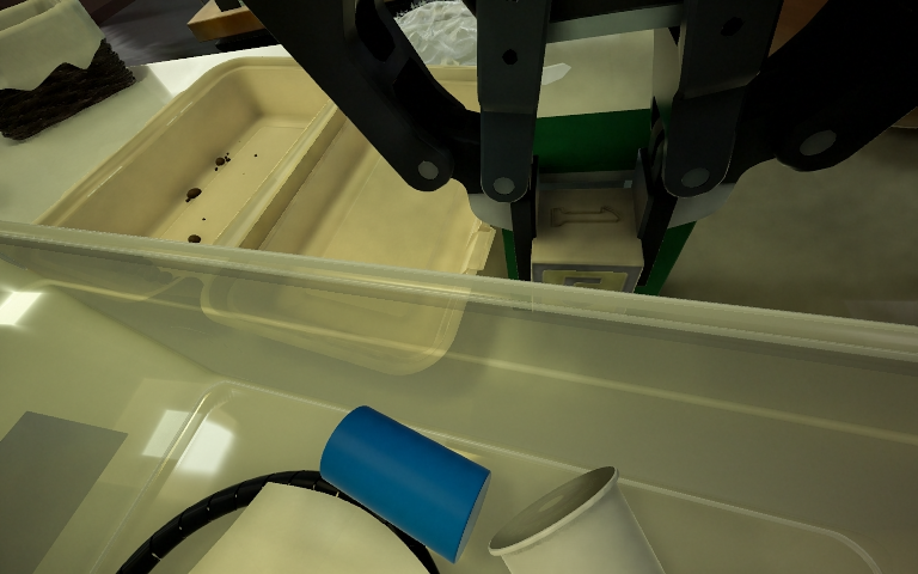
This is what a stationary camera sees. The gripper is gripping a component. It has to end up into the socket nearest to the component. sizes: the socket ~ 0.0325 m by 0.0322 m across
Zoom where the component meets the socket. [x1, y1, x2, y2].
[450, 130, 680, 360]
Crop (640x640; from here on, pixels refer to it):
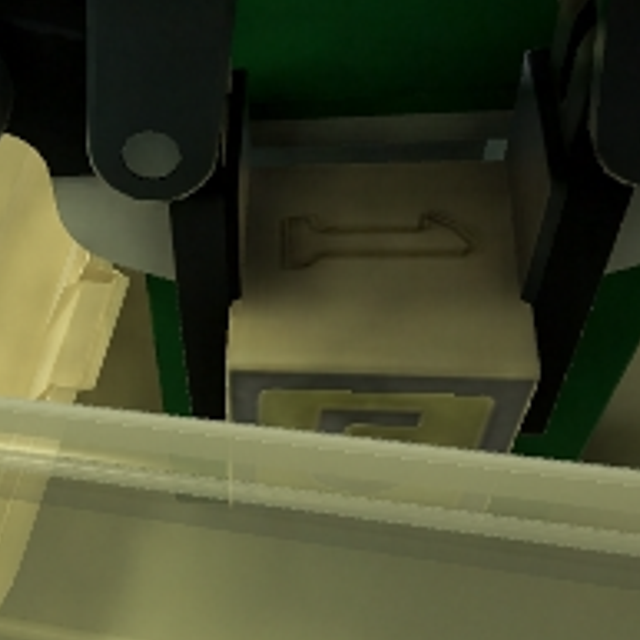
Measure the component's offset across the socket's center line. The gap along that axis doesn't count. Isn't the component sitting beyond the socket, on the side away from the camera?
No
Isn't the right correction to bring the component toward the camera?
No
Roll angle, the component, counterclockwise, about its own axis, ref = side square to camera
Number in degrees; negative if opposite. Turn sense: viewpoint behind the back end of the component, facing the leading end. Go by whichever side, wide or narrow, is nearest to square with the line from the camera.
-5.6
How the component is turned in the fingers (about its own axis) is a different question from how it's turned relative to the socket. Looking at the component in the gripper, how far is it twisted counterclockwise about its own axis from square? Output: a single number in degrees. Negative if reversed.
-1.3
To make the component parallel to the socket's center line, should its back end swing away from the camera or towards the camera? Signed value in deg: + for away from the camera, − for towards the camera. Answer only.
+0.6
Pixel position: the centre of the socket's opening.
[362, 243]
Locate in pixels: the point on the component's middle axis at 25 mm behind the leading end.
[362, 415]
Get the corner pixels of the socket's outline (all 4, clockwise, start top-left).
[233, 149], [528, 137], [474, 324], [237, 323]
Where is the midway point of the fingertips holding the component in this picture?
[358, 376]
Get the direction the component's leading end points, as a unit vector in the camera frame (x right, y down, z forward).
[0.18, -0.83, 0.53]
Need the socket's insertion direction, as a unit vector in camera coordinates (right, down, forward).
[0.17, -0.84, 0.52]
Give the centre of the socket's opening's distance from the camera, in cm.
13.5 cm
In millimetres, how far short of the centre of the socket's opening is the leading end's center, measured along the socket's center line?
3.1 mm
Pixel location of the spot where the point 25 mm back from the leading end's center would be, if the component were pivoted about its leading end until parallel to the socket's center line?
[363, 416]
